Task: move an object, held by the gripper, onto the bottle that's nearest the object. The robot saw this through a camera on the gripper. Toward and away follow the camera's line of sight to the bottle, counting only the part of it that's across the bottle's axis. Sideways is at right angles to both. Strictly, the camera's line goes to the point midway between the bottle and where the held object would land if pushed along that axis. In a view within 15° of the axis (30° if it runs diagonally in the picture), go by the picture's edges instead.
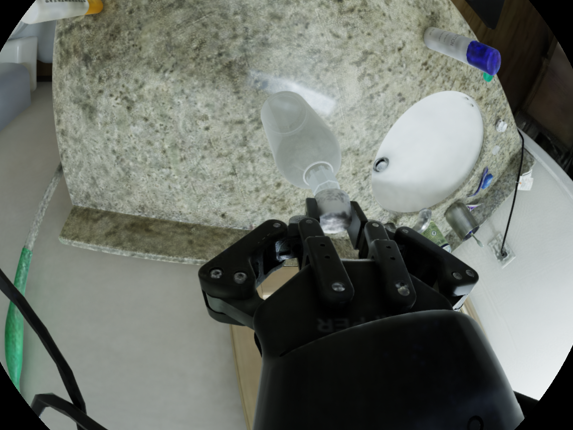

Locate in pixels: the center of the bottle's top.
(327,191)
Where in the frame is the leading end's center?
(331,200)
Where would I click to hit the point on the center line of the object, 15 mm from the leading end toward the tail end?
(332,216)
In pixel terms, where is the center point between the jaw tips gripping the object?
(330,209)
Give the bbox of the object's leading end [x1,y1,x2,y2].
[313, 188, 349, 211]
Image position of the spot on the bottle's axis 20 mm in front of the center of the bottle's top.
(336,209)
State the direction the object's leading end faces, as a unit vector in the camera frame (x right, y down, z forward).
[0.07, -0.80, 0.60]
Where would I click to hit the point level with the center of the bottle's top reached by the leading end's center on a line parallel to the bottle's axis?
(327,193)
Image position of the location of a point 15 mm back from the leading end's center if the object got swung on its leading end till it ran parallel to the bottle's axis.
(338,214)
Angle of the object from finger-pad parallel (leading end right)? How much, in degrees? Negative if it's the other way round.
0
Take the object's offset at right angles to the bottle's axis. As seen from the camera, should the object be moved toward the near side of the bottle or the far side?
near
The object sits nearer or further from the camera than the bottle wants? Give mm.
Further, 2.8 mm.
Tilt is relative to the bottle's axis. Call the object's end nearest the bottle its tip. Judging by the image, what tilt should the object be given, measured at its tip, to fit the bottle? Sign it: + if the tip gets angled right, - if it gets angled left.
-17°
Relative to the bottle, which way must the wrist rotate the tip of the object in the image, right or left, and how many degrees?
Left, 17 degrees
